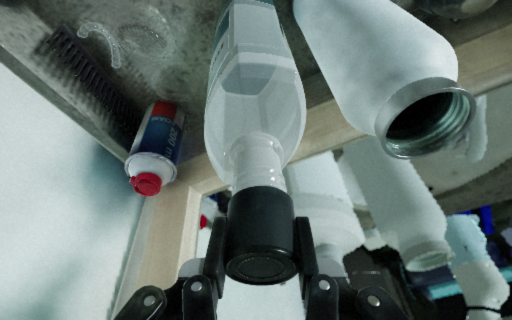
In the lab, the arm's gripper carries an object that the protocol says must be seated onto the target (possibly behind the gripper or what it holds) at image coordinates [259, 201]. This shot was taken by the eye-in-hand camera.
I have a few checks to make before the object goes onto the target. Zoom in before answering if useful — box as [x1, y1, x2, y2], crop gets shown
[200, 150, 360, 310]
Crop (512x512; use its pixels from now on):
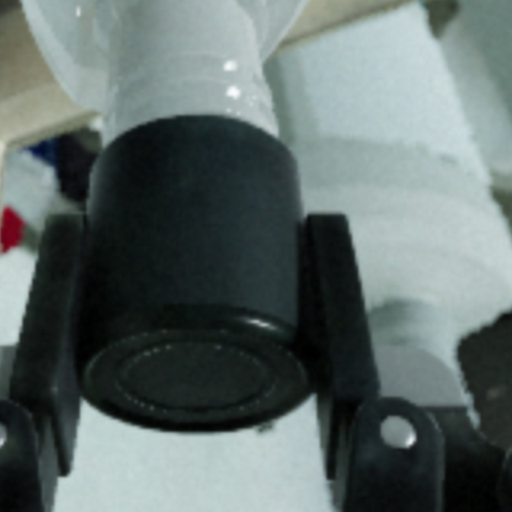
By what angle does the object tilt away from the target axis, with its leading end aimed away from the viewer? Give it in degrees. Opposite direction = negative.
3.1
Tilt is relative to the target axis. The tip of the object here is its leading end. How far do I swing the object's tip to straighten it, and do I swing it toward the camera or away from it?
3.1°, toward the camera
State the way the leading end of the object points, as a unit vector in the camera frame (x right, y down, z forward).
[0.02, -0.67, 0.74]
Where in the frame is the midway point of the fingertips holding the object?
(195, 243)
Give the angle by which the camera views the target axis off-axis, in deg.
54.0 degrees
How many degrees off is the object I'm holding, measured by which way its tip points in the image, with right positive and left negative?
4.5°
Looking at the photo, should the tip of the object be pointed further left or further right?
It should be pointed further left.
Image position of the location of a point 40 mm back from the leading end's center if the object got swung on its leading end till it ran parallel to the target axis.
(214, 384)
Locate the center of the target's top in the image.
(191, 163)
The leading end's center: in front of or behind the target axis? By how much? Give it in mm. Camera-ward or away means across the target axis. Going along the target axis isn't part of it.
in front, 0.8 mm
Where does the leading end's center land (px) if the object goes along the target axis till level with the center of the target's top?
(193, 161)
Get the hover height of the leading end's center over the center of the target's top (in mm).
5.3 mm
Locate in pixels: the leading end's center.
(195, 182)
